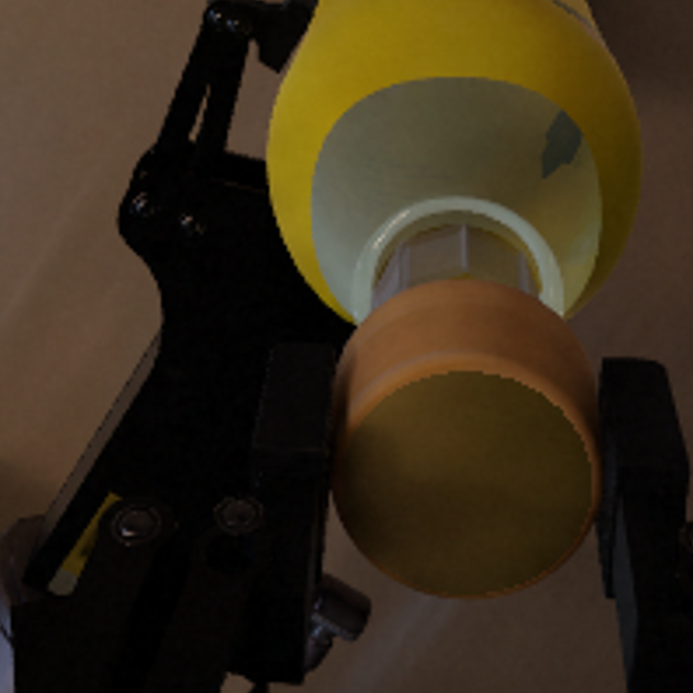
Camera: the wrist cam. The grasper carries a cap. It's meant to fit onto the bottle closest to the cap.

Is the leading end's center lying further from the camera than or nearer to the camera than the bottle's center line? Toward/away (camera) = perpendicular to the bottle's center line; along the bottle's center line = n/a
nearer
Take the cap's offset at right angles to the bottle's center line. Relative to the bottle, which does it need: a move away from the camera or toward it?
away
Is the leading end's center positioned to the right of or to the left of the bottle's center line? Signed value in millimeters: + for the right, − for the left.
+0.5
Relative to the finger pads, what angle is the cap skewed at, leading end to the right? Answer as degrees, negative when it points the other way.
-0.1
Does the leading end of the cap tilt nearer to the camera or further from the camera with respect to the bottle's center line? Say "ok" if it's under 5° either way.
ok
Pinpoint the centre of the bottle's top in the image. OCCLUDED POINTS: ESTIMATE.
(459, 348)
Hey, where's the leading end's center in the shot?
(464, 396)
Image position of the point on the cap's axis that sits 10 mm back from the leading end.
(465, 448)
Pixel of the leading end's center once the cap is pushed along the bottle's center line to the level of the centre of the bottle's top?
(459, 265)
